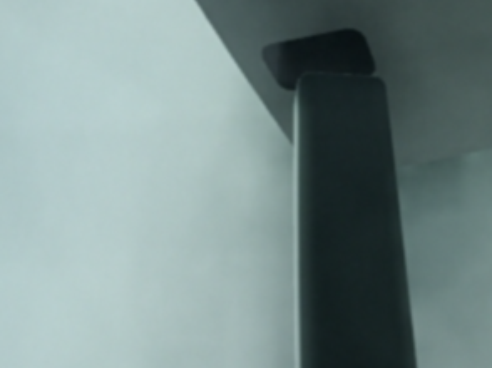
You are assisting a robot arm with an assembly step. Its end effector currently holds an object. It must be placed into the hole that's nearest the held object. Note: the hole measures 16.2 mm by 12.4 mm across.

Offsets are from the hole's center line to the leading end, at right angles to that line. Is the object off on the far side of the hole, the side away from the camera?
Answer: Yes
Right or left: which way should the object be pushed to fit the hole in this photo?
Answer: It should be pushed to the left.
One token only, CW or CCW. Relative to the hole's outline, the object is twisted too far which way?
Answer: CW
